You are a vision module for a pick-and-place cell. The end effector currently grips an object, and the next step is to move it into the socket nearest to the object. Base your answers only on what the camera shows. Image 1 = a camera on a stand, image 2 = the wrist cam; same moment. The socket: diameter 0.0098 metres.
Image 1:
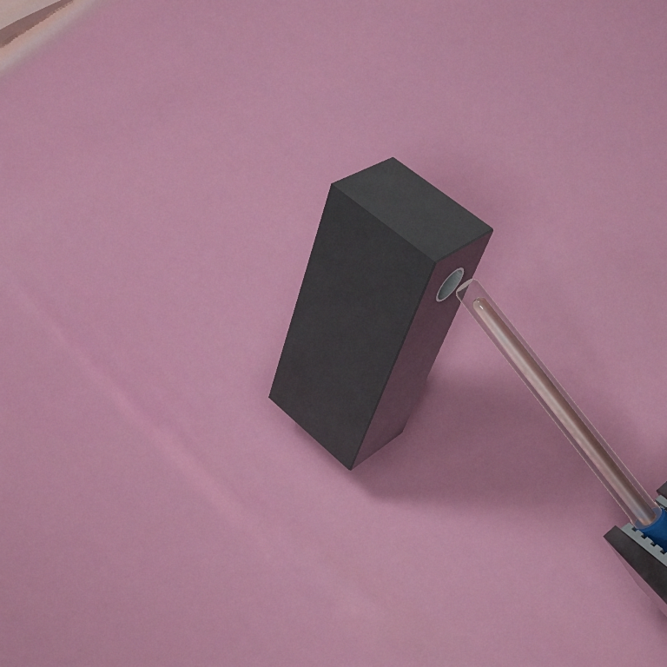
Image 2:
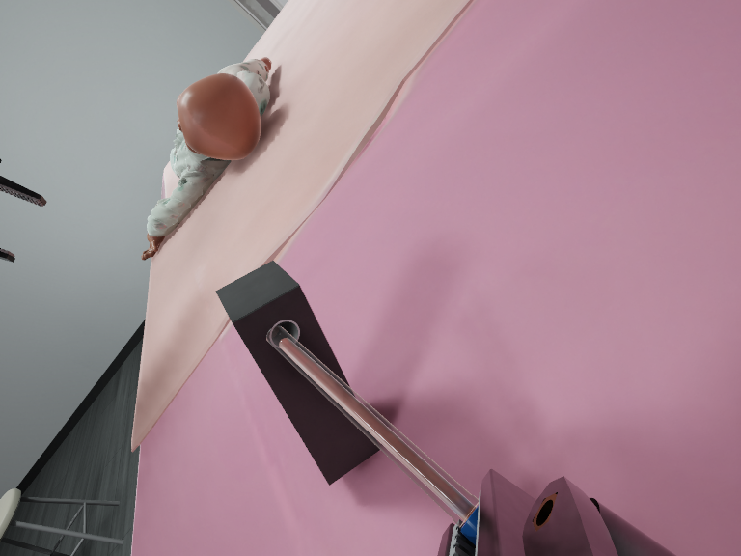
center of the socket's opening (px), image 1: [450, 284]
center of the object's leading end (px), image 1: [464, 285]
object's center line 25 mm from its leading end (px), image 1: [521, 357]
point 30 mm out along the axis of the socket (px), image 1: [538, 352]
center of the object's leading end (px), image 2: [272, 332]
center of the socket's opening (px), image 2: [285, 334]
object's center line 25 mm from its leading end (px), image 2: [322, 377]
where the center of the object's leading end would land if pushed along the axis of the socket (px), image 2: [269, 326]
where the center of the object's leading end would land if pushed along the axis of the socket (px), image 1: [449, 273]

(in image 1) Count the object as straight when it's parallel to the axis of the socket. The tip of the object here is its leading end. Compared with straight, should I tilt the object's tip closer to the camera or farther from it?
Farther from the camera.

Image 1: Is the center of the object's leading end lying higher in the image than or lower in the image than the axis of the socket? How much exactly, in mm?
2.2 mm higher

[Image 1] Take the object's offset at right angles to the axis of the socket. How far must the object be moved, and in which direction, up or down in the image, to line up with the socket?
2.2 mm down

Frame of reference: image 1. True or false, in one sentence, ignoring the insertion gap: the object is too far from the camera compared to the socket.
False, it is not too far from the camera.

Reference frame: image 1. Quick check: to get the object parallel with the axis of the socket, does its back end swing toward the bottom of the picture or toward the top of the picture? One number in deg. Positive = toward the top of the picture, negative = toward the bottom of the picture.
14
